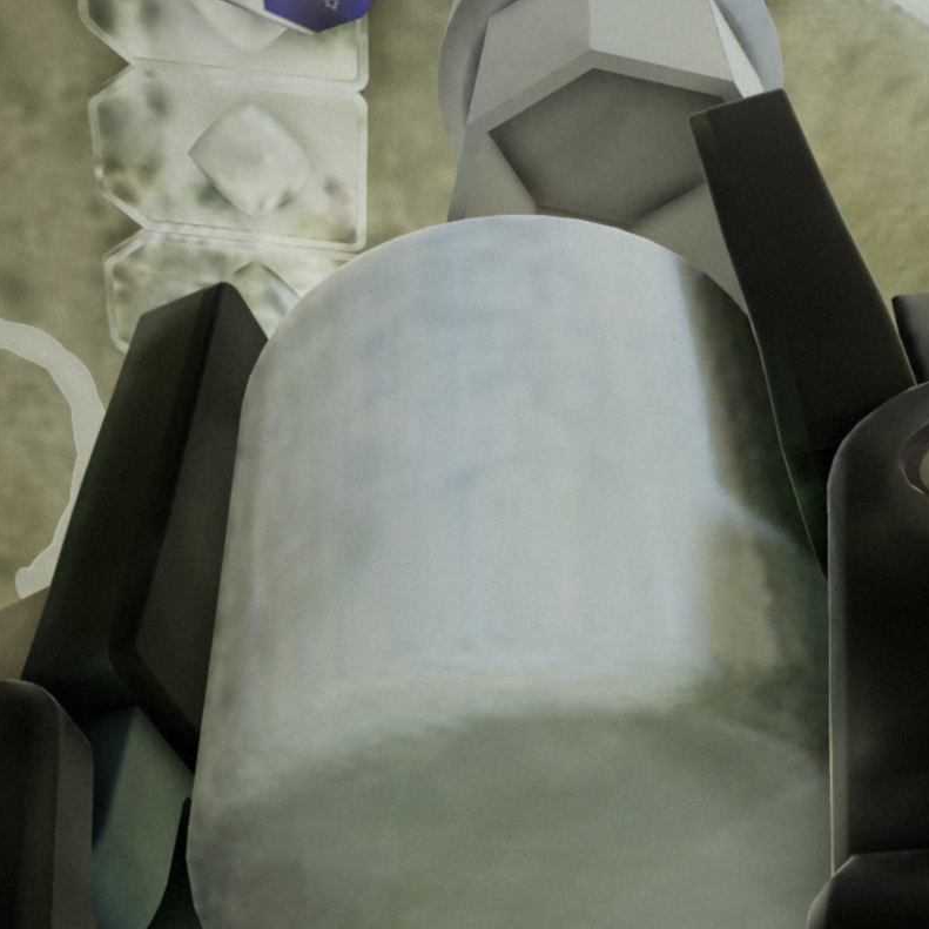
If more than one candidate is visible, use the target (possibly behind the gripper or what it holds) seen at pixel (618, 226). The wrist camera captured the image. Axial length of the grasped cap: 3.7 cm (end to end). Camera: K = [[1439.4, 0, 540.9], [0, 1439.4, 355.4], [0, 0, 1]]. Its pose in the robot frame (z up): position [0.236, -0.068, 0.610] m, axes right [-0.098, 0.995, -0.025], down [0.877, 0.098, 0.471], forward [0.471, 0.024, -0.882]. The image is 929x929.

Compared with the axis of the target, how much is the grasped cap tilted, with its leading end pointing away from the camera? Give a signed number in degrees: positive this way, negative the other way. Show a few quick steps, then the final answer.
Leading end at (511, 419)
30 mm back along its center line: (532, 795)
If it were straight, that would be at (485, 732)
The difference has a component of 69.2 px away from the camera
At about 15.01 px/mm, that's 69.2 / 15.01 = 4.6 mm
Its rear end leans asin(4.6 / 30) = 9° that way, so its leading end points toward the camera
Answer: -9
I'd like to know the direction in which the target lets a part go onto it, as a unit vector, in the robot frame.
[0.00, 0.00, -1.00]
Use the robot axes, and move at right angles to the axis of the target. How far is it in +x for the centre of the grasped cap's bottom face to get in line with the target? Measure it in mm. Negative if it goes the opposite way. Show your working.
Move right ≈ 7.7 mm, along [-0.09, 1.00, 0.00]
Move away from the camera ≈ -2.8 mm, along [1.00, 0.09, 0.00]
x: 7.7 × -0.09 + -2.8 × 1.0 = -3.5 mm
Answer: -3.5
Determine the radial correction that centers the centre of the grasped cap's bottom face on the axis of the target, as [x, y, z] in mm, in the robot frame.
[-3.5, 7.4, 0.0]
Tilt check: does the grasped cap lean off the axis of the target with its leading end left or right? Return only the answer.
left
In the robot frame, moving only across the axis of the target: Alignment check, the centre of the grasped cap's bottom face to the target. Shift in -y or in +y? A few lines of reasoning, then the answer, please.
Move right ≈ 7.7 mm, along [-0.09, 1.00, 0.00]
Move away from the camera ≈ -2.8 mm, along [1.00, 0.09, 0.00]
y: 7.7 × 1.0 + -2.8 × 0.09 = 7.4 mm
Answer: +y
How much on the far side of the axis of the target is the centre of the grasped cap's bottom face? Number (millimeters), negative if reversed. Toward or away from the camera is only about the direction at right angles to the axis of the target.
+2.8
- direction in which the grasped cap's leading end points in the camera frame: [-0.05, -0.60, 0.80]
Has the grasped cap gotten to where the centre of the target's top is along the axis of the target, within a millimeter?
no
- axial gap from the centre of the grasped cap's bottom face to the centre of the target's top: 26.8 mm
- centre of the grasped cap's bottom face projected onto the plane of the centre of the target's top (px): (525, 256)
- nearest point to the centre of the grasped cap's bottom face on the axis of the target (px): (627, 385)
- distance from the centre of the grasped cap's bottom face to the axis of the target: 8.2 mm
